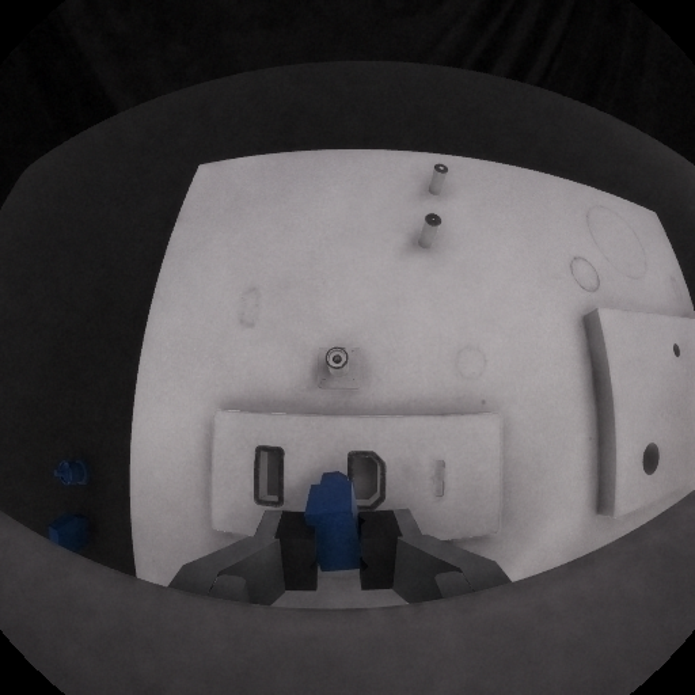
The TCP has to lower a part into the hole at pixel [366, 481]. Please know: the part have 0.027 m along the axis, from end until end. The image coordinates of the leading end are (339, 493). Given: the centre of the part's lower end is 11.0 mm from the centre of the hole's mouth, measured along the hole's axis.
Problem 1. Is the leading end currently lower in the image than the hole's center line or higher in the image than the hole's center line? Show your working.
Leading end at (339, 493), hole at (366, 481)
Gap along the axis ≈ 11.0 mm
Pushed straight in, it lands at (341, 488)
Its miss has a component of 6.7 px down in the image
Scale that way ≈ 2.58 px/mm
Offset = 6.7 / 2.58 = 2.6 mm
Answer: lower
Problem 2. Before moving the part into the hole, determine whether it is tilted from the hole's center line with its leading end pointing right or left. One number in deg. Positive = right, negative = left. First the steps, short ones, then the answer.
Leading end at (339, 493)
20 mm back along its center line: (335, 528)
If it were straight, that would be at (336, 506)
The difference has a component of 1.2 px left
At about 3.62 px/mm, that's 1.2 / 3.62 = 0.3 mm
Its tail end leans asin(0.3 / 20) = 1° that way, so its leading end points right
Answer: 1
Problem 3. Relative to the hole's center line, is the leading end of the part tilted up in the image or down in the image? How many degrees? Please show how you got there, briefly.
Leading end at (339, 493)
20 mm back along its center line: (335, 528)
If it were straight, that would be at (336, 506)
The difference has a component of 23.2 px down in the image
At about 3.33 px/mm, that's 23.2 / 3.33 = 7.0 mm
Its tail end leans asin(7.0 / 20) = 20° that way, so its leading end points up in the image
Answer: up, 20 deg
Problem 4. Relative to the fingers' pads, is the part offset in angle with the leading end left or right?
right
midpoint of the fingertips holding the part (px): (337, 529)
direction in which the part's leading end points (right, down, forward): [0.04, -0.07, 1.00]
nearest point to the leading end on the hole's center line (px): (367, 486)
